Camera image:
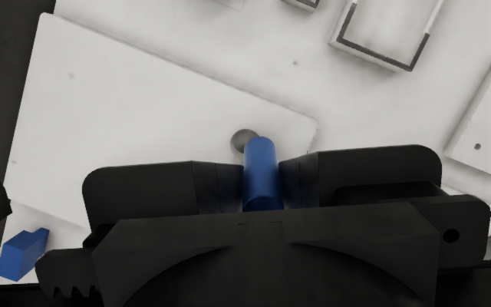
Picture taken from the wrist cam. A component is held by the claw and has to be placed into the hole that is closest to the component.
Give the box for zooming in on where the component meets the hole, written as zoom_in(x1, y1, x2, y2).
zoom_in(170, 70, 320, 220)
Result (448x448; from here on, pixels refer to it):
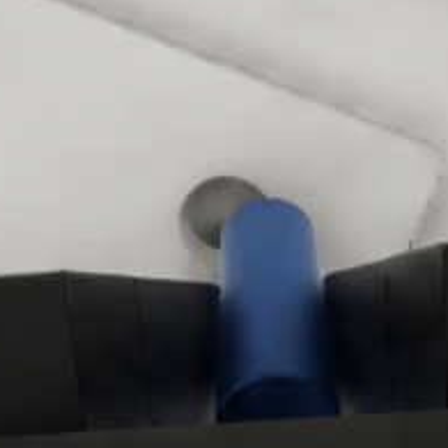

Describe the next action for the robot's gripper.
Swing the component's rear end 15° up in the image, pivoting on its leading end. Shift the component 7 mm left and 1 mm up in the image. Then push it straight in.
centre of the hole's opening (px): (226, 223)
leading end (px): (268, 238)
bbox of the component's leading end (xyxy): [221, 196, 315, 278]
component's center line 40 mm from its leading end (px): (272, 376)
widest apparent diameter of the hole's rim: 96 px
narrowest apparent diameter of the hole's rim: 92 px
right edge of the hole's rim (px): (274, 223)
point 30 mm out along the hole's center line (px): (215, 266)

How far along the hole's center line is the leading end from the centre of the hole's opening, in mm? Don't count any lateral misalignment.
Unclear when looking along the axis: roughly 2 to 20 mm. A side view would settle it.
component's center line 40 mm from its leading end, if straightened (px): (264, 306)
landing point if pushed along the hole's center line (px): (268, 231)
